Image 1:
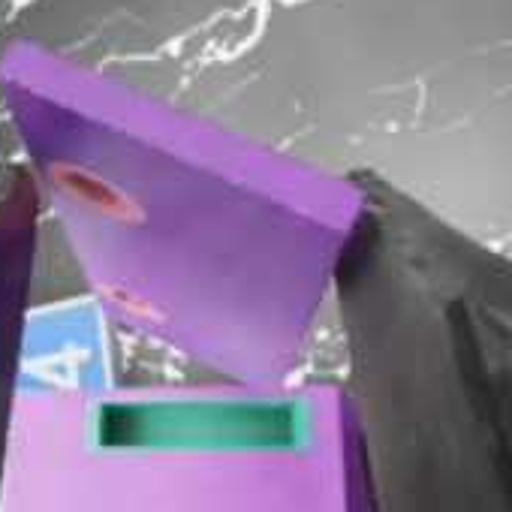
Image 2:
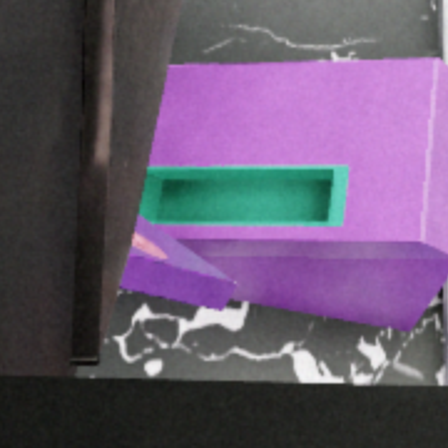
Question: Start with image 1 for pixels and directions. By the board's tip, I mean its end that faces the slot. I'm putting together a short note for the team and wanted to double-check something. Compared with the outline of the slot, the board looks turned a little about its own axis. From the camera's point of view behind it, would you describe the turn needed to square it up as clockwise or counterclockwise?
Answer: Counterclockwise
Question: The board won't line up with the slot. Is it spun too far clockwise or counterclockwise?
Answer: It's spun 26.6° too far clockwise.
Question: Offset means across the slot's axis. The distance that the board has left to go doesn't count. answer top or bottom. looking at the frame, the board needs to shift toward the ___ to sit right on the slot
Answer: bottom
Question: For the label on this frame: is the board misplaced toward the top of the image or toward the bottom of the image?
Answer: Top
